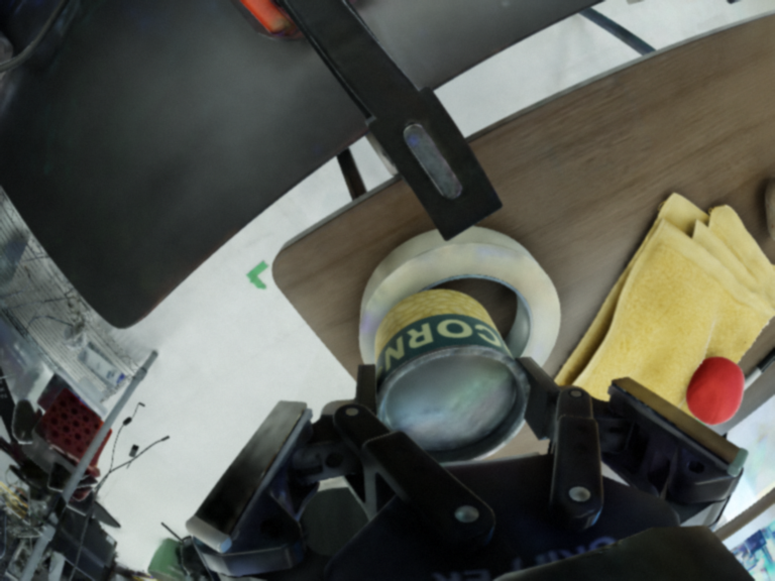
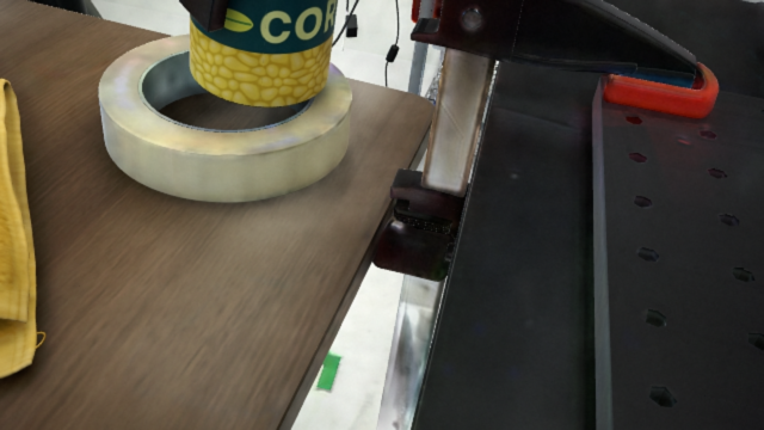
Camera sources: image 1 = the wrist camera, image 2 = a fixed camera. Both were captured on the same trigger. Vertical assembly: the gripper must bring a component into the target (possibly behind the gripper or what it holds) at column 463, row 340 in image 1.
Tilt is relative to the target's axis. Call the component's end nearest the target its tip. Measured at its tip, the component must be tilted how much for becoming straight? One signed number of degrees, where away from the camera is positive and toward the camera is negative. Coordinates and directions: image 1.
-4°

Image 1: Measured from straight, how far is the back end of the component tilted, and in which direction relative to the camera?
4°, toward the camera

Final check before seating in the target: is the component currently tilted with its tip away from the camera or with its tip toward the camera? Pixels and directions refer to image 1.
It is tilted with its tip 4° away from the camera.

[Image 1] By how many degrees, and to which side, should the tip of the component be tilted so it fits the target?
2° to the right

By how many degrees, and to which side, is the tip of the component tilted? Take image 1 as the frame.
2° to the left

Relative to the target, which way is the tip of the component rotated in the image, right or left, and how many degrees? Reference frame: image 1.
Left, 2 degrees

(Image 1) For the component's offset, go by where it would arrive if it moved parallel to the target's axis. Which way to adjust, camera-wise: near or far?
Far.

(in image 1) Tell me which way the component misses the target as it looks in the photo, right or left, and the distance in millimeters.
Left, 15.2 millimeters

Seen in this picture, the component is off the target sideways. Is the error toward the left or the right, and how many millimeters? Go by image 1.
Toward the left, 15.2 mm
